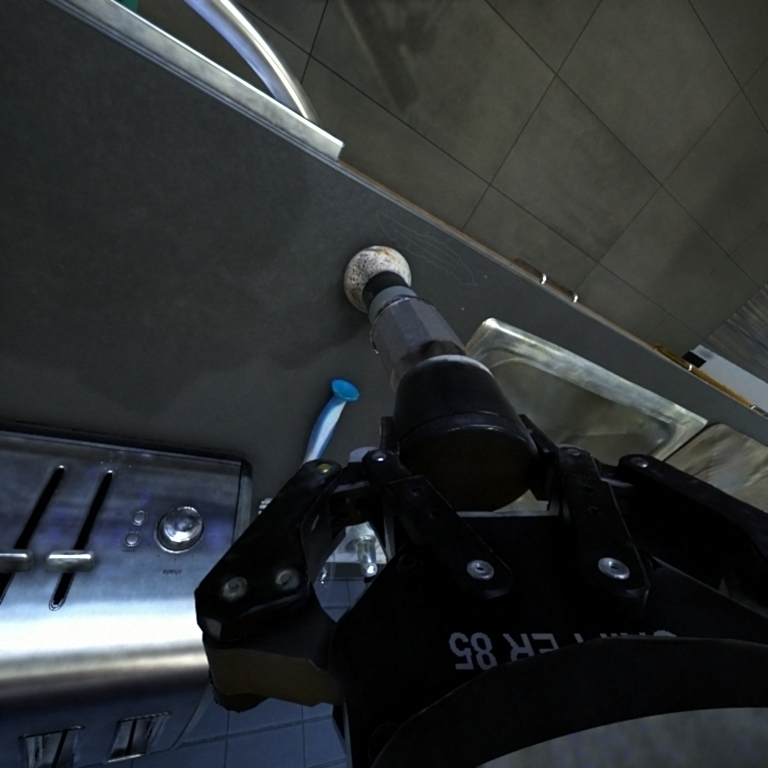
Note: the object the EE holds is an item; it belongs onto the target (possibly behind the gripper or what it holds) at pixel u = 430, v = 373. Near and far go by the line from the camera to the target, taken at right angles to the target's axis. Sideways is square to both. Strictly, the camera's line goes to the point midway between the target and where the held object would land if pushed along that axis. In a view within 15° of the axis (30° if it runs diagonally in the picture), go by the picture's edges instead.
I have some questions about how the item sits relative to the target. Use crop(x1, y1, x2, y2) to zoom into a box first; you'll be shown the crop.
crop(290, 270, 560, 540)
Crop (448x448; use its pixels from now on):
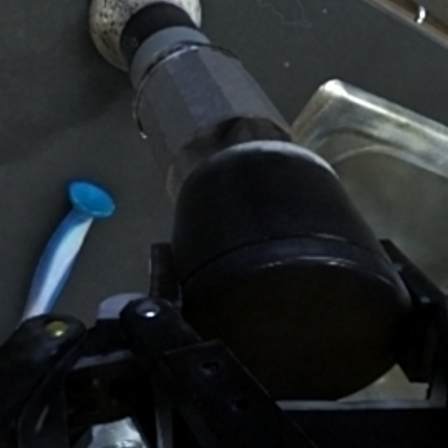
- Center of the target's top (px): [233, 172]
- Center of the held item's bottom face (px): [256, 207]
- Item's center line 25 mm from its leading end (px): [269, 266]
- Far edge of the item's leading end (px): [283, 258]
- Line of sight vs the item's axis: 42 degrees
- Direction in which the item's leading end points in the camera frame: [0.00, -0.63, 0.78]
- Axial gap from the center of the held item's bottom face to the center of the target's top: 28.5 mm
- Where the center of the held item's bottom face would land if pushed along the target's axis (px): [226, 154]
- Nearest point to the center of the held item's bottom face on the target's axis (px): [263, 225]

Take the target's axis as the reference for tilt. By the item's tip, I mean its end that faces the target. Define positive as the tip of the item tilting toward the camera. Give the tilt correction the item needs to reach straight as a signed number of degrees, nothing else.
6

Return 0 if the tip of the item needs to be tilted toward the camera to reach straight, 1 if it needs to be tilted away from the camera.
0

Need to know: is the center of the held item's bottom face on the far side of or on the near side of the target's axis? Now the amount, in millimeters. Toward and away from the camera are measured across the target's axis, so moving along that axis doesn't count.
9.0 mm to the near side

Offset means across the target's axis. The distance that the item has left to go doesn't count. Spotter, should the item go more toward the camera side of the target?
No
